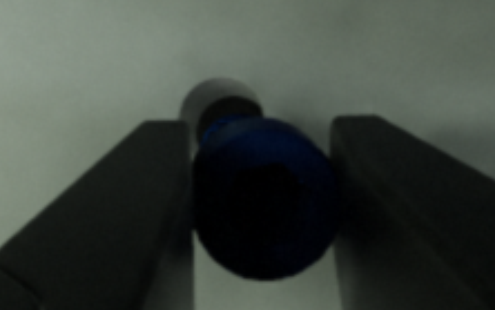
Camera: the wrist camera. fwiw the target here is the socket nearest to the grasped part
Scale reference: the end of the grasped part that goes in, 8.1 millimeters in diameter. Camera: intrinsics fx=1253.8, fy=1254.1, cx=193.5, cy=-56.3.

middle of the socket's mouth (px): (221, 119)
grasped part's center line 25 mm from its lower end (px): (263, 197)
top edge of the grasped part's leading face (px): (238, 112)
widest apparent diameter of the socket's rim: 84 px
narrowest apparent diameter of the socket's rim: 82 px
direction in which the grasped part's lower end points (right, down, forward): [-0.05, 0.01, 1.00]
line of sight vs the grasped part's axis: 10 degrees
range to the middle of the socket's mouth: 13.6 cm
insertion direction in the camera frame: [0.13, 0.25, 0.96]
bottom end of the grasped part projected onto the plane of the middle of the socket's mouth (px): (239, 153)
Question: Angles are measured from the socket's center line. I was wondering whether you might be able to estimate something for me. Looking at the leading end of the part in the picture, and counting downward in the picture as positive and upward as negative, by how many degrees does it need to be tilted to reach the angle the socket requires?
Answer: +14°
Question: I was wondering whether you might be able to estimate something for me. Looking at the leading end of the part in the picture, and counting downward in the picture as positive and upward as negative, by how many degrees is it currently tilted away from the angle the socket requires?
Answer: -14°
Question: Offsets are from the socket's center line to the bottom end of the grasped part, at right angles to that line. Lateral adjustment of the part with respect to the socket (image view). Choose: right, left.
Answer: Left
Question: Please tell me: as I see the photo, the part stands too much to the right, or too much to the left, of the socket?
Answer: Too much to the right
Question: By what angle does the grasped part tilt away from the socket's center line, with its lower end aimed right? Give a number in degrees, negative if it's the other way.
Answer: -10
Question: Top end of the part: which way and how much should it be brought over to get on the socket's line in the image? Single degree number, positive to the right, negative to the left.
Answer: -10°
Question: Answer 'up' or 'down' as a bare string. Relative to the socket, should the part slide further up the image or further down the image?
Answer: up
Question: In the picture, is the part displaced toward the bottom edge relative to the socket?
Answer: Yes
